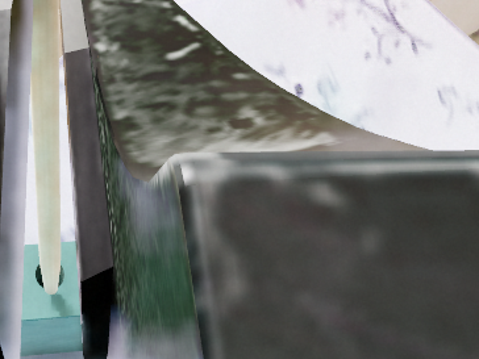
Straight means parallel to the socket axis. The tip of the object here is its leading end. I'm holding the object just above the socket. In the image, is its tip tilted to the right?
Yes
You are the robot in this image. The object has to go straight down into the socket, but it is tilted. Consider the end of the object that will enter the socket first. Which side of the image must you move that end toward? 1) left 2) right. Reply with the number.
1
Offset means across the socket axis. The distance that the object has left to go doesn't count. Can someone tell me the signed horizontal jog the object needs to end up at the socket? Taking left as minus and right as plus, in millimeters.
-1.5 mm
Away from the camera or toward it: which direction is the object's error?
Toward the camera.
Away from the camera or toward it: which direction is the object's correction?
Away from the camera.
